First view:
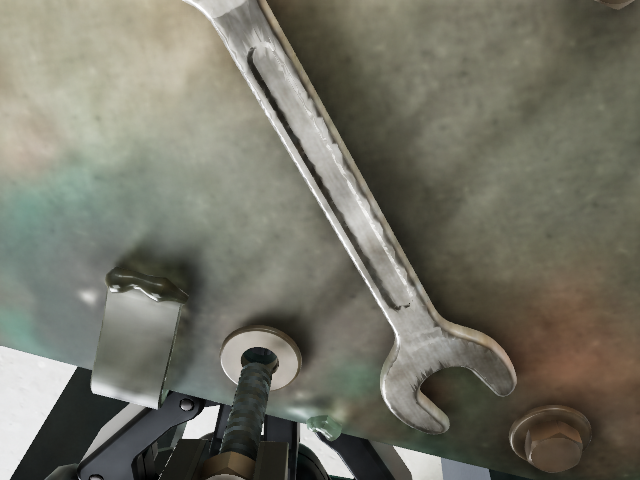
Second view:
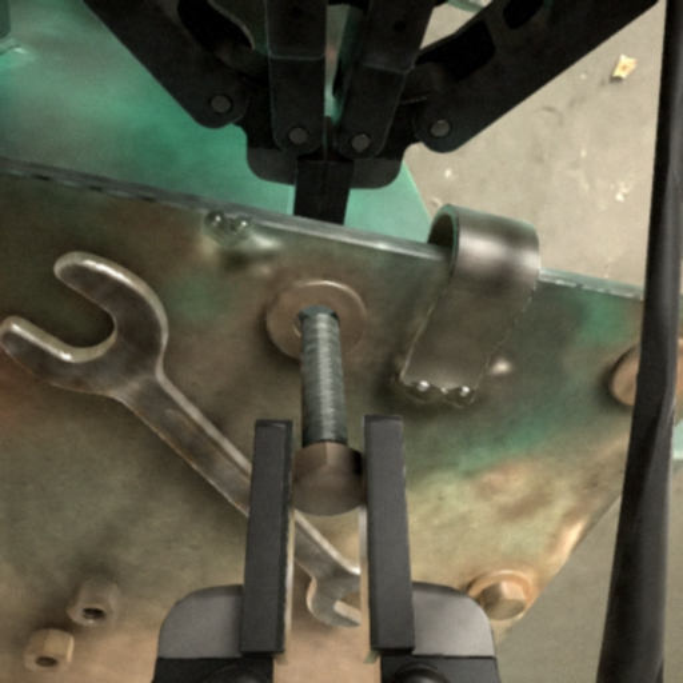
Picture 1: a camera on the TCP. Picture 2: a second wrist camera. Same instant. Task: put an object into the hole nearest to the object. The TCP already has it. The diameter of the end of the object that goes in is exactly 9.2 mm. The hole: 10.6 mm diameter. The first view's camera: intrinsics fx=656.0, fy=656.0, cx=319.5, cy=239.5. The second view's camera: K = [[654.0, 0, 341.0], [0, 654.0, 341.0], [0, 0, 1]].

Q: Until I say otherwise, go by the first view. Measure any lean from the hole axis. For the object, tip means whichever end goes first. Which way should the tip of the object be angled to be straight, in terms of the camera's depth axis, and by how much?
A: Toward the camera, 5°
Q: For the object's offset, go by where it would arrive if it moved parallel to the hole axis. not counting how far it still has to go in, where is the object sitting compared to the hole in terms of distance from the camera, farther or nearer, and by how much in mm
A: farther, 1.8 mm
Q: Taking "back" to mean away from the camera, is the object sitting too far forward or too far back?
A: too far back
